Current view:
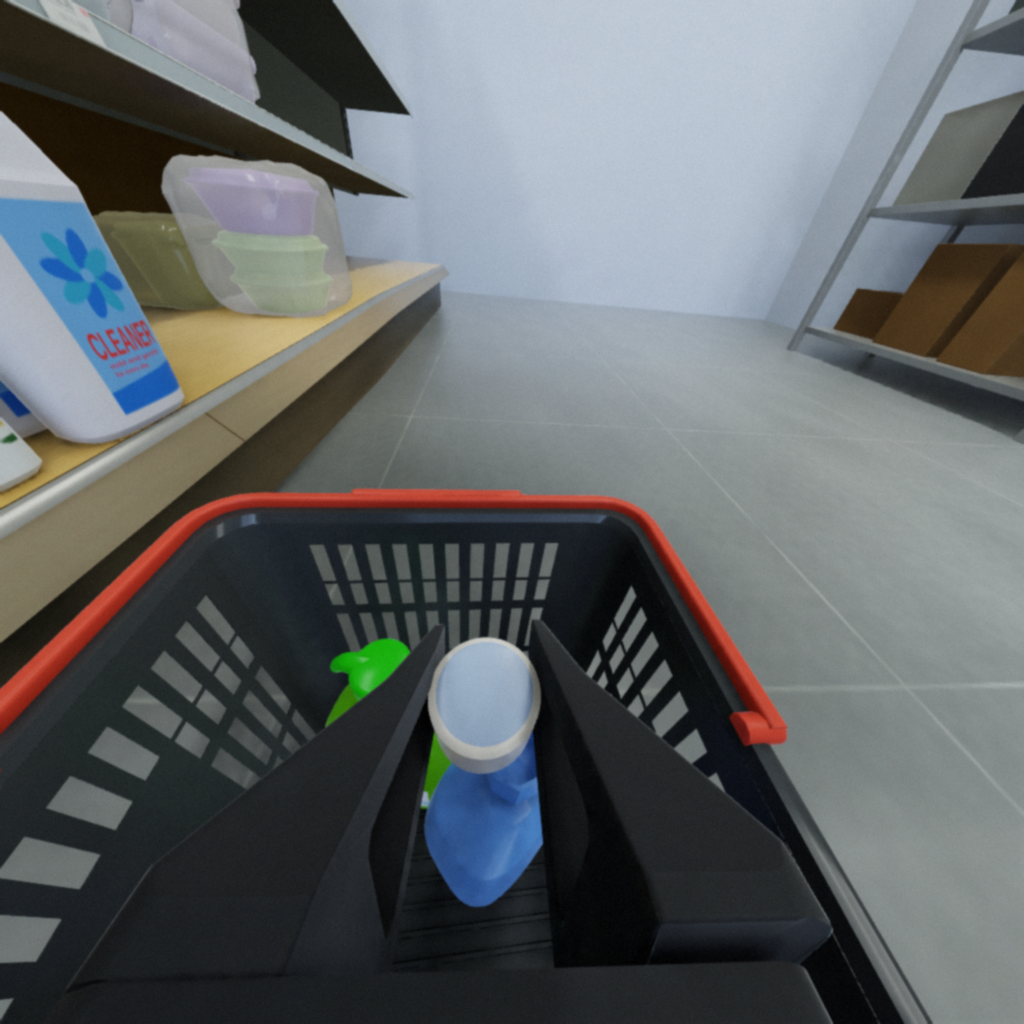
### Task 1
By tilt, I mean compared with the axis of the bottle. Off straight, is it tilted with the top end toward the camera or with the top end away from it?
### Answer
Top toward

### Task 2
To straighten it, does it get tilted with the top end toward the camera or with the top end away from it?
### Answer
Top away

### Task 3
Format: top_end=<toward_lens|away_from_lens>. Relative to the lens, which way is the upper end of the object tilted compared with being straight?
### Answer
top_end=toward_lens

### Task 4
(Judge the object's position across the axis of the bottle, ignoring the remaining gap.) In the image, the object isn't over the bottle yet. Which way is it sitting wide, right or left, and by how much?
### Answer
Left, 12.8 mm

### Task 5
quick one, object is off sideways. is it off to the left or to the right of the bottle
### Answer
to the left
